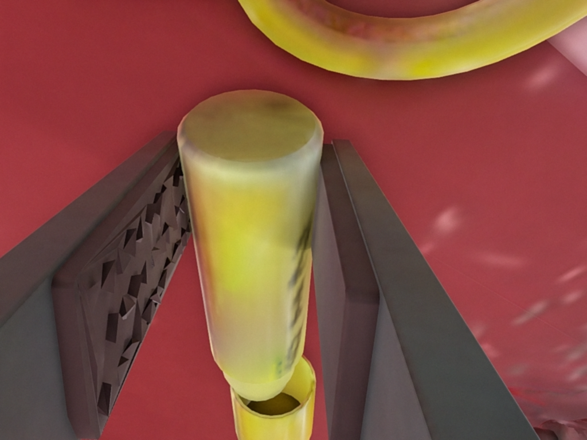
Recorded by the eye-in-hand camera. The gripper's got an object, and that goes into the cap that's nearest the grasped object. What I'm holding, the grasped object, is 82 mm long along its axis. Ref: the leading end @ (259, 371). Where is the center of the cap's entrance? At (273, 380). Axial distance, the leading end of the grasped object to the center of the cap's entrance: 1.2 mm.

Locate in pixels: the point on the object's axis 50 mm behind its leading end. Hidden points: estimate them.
(255, 253)
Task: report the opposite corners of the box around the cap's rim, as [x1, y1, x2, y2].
[235, 348, 310, 415]
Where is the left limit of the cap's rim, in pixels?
(235, 382)
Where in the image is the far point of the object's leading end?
(258, 345)
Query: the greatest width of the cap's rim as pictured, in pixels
76 px
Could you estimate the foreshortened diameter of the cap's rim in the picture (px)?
66 px
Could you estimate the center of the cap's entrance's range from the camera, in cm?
14.3 cm
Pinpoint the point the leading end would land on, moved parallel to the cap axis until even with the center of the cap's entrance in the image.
(259, 374)
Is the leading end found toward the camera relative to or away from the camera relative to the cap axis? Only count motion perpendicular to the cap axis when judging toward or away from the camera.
Away
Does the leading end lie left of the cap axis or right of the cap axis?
Left
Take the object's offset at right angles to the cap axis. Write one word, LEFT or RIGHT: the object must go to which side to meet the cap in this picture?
RIGHT
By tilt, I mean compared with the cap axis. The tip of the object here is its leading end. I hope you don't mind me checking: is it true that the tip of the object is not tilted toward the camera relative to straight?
Yes
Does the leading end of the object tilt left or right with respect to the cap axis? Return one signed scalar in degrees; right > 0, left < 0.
-1
